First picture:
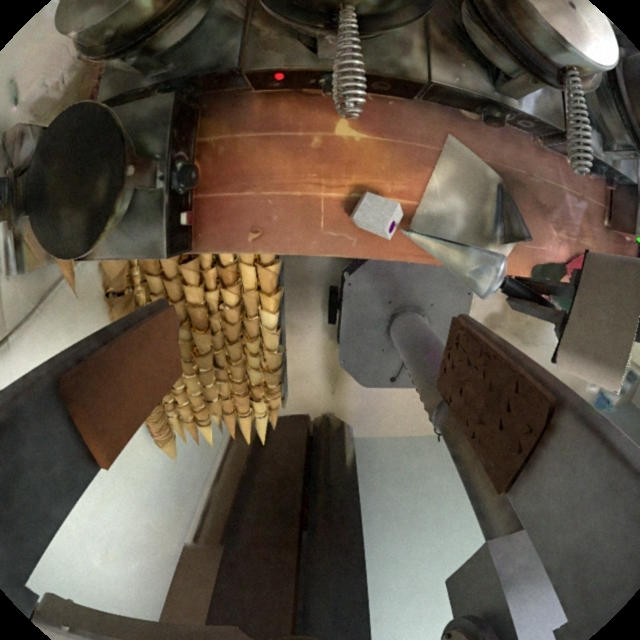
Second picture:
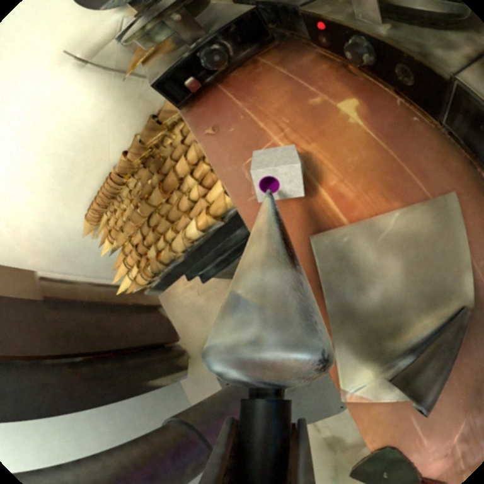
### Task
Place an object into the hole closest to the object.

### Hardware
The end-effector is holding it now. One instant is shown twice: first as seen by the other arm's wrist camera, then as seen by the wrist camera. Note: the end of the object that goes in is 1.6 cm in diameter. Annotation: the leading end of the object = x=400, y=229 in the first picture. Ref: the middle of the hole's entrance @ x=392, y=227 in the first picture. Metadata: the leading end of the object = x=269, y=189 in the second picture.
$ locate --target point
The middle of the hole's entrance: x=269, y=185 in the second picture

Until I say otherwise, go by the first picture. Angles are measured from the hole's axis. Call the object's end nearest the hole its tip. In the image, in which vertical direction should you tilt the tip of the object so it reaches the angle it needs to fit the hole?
Down

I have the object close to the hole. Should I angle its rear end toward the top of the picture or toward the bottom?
Top

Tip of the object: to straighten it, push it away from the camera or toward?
Away

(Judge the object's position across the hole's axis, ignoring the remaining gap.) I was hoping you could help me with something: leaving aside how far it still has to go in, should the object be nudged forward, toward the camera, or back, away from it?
back

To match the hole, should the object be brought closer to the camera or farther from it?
Farther
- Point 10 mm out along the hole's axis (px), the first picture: x=398, y=229
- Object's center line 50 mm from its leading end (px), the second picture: x=269, y=231
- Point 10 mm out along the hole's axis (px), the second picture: x=269, y=190
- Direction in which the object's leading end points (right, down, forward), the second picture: [0.07, -0.76, 0.65]
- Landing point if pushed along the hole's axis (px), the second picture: x=268, y=182
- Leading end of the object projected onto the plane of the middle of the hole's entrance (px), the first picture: x=391, y=226
